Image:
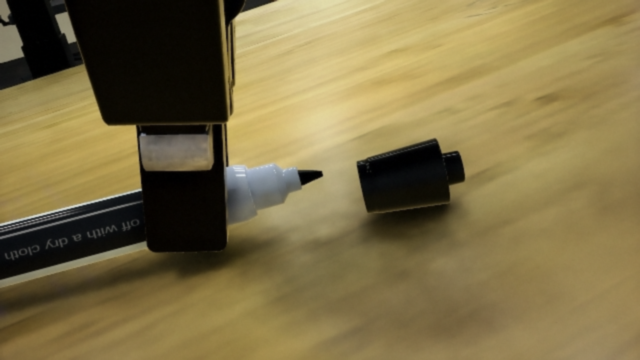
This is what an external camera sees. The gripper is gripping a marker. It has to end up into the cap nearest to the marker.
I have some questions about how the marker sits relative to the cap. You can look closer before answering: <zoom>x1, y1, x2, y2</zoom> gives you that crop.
<zoom>210, 50, 420, 260</zoom>
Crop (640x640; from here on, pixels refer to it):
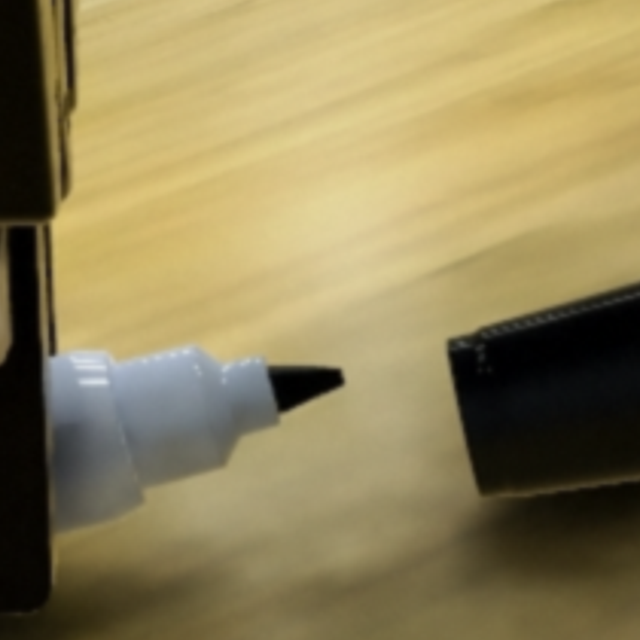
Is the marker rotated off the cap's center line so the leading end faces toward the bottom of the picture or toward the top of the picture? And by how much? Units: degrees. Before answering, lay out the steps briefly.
Leading end at (342, 373)
20 mm back along its center line: (135, 427)
If it were straight, that would be at (135, 418)
The difference has a component of 8.7 px toward the bottom of the picture
At about 10.68 px/mm, that's 8.7 / 10.68 = 0.8 mm
Its rear end leans asin(0.8 / 20) = 2° that way, so its leading end points toward the top of the picture
Answer: up, 2°
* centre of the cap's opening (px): (462, 419)
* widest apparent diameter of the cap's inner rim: 141 px
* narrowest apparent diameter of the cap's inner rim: 3 px
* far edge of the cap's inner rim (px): (464, 418)
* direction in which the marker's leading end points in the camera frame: [0.97, -0.25, -0.01]
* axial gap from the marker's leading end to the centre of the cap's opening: 10.1 mm
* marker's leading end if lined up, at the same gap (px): (356, 442)
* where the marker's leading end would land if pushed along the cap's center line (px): (448, 350)
